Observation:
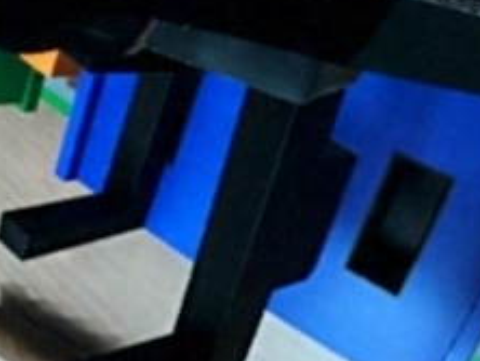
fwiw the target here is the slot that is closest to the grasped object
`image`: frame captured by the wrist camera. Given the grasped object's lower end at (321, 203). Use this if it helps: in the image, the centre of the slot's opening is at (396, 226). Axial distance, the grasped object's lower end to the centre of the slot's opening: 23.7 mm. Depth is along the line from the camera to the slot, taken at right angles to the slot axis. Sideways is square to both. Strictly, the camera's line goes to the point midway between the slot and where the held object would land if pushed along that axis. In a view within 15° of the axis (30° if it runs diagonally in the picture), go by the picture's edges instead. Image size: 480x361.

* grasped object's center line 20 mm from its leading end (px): (210, 227)
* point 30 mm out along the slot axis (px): (323, 276)
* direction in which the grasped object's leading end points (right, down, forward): [0.73, 0.02, 0.68]
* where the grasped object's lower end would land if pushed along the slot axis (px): (379, 177)

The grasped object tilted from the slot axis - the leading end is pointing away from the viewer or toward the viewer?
toward

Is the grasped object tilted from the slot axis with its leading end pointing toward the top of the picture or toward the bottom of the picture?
down

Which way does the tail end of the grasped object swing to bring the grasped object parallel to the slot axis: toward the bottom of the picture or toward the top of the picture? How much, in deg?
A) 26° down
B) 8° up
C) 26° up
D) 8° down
D

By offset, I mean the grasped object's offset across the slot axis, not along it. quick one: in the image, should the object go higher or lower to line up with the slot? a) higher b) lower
b

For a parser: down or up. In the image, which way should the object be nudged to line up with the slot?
down
